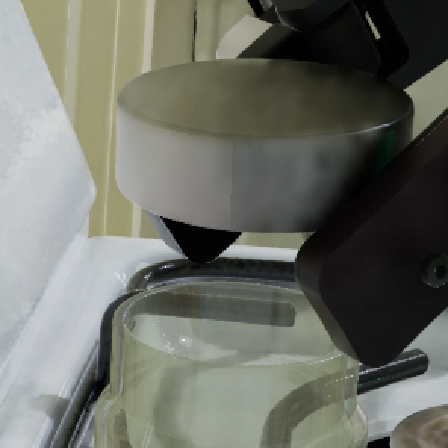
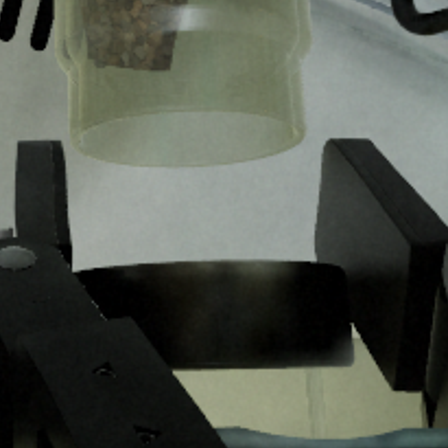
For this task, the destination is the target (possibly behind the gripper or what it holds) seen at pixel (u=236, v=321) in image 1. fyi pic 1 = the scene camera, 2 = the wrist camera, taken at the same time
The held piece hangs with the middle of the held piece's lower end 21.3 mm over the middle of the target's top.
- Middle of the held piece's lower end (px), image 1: x=261, y=184
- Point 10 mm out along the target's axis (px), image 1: x=239, y=259
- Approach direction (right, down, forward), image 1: [-0.02, 0.94, 0.33]
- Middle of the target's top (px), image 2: x=186, y=142
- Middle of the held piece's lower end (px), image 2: x=196, y=273
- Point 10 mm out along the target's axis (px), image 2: x=189, y=204
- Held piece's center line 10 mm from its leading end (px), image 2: x=201, y=341
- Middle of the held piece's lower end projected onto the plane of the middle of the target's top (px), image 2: x=189, y=137
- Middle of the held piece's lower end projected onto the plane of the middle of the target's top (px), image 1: x=253, y=317
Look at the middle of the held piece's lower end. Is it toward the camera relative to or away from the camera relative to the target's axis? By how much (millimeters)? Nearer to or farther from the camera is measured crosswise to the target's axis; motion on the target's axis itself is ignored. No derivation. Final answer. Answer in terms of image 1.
Away, 1.8 mm
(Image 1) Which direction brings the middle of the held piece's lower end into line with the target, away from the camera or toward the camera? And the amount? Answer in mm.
Toward, 1.8 mm
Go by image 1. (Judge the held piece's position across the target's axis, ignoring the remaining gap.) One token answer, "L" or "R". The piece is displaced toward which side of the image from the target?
R
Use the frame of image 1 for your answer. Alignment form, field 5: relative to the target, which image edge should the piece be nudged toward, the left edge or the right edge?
Left edge
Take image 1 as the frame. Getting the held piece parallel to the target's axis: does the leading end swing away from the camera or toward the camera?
Toward
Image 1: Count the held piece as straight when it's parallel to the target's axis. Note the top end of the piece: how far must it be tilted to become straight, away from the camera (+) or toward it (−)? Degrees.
2°
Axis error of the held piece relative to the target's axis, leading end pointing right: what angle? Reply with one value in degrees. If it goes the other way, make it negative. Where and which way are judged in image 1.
1
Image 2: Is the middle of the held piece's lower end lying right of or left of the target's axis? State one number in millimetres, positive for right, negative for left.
0.5
